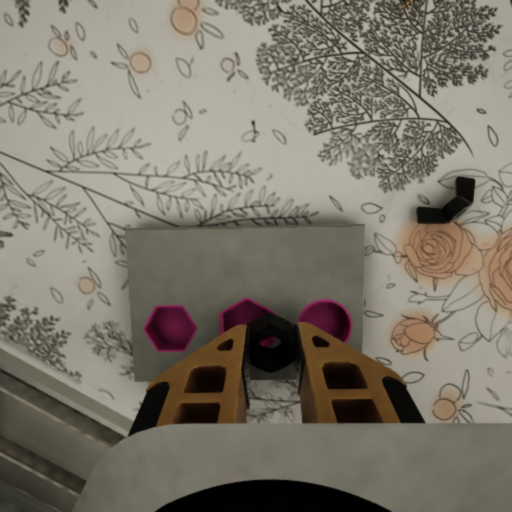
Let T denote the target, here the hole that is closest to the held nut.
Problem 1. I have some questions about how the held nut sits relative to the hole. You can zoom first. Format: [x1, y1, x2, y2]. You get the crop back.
[190, 240, 340, 390]
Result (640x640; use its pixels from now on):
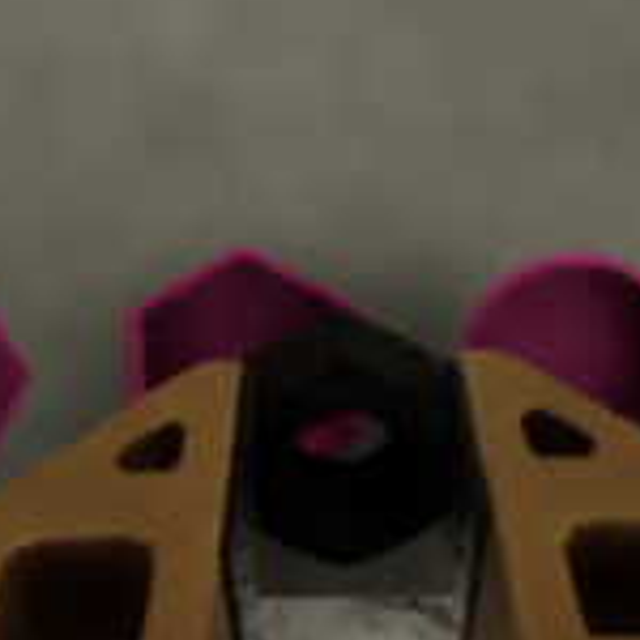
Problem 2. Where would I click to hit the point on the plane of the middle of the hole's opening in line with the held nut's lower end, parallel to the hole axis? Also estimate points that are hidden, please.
[336, 371]
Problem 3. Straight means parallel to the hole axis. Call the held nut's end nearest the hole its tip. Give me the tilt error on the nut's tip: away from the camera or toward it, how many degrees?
Toward the camera, 11°
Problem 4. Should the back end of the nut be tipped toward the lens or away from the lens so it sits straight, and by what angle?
Toward the lens, 11°
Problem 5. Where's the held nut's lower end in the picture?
[339, 405]
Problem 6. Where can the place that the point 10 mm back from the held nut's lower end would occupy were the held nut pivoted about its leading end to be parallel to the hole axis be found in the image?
[343, 447]
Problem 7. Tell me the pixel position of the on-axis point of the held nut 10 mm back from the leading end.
[343, 469]
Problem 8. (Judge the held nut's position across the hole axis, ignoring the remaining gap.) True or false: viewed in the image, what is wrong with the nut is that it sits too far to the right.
True
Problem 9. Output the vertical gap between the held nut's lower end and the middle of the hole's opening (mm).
9.4 mm
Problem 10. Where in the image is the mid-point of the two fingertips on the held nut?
[340, 376]
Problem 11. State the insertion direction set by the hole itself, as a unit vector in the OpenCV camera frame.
[0.01, -0.11, 0.99]
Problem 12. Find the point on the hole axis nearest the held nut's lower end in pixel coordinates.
[240, 408]
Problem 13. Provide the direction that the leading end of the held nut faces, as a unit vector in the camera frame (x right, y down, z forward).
[0.01, -0.30, 0.95]
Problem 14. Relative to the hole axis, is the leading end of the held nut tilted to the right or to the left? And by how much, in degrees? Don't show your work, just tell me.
0 degrees
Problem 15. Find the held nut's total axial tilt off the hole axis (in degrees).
11 degrees
